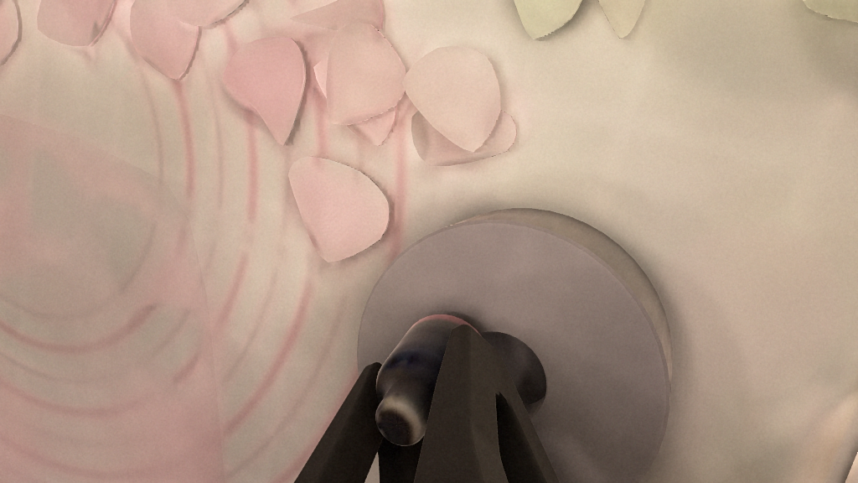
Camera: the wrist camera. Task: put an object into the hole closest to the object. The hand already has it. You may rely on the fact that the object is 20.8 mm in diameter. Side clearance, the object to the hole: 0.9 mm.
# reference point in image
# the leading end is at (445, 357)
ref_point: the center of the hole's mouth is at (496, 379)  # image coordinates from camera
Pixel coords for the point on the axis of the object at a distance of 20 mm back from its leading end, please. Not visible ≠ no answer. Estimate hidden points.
(417, 396)

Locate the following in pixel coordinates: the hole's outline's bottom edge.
(496, 426)

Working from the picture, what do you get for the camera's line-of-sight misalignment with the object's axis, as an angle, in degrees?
28

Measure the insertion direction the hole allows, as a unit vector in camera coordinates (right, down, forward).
[0.39, -0.15, 0.91]

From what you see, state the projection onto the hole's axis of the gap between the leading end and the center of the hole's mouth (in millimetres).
3.9

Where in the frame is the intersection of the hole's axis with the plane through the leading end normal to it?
(491, 386)

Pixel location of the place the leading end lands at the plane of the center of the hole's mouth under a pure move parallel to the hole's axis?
(452, 351)

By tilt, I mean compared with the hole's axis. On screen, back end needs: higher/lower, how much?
Higher, 3°

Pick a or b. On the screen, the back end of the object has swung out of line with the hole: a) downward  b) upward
a

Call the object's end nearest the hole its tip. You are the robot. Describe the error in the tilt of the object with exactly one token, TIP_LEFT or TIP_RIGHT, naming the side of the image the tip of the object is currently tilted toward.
TIP_LEFT

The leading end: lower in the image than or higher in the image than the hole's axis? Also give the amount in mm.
5.2 mm higher

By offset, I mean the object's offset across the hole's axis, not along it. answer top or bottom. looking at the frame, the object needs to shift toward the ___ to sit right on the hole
bottom

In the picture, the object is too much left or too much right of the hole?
Too much left

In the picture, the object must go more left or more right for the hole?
More right
